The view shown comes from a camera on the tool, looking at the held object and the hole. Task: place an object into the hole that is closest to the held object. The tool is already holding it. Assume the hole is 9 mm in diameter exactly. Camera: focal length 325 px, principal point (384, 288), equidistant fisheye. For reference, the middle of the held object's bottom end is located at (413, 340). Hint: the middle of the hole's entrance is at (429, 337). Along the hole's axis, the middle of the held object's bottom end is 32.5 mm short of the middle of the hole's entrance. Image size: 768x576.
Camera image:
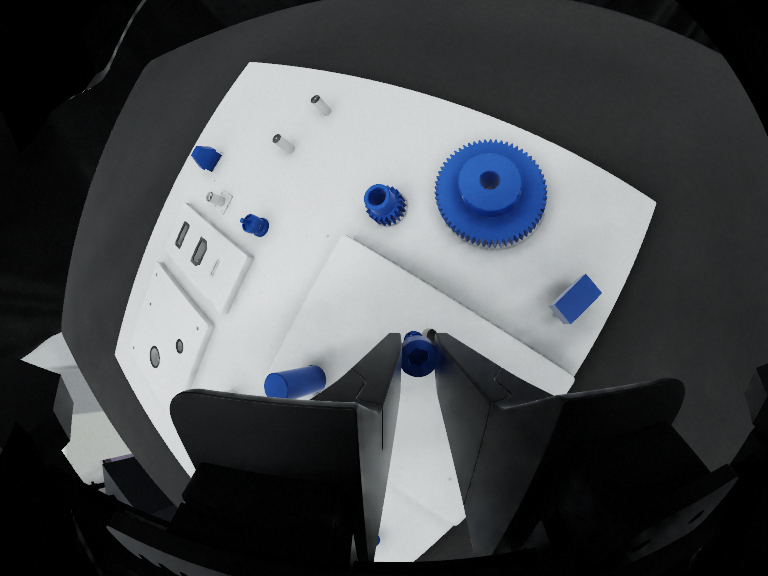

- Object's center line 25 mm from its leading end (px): (418, 356)
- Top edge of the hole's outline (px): (429, 328)
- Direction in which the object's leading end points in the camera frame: [0.03, -0.06, 1.00]
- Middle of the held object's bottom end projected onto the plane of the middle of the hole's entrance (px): (430, 337)
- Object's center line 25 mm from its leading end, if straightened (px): (394, 343)

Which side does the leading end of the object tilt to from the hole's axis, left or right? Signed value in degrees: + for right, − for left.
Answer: -18

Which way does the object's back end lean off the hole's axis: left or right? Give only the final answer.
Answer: Right

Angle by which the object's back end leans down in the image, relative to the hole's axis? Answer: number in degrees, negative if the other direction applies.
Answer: 10

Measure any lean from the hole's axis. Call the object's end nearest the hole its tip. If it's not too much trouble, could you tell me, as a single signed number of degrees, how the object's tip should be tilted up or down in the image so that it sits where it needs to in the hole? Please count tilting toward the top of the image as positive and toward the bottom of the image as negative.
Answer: -10°
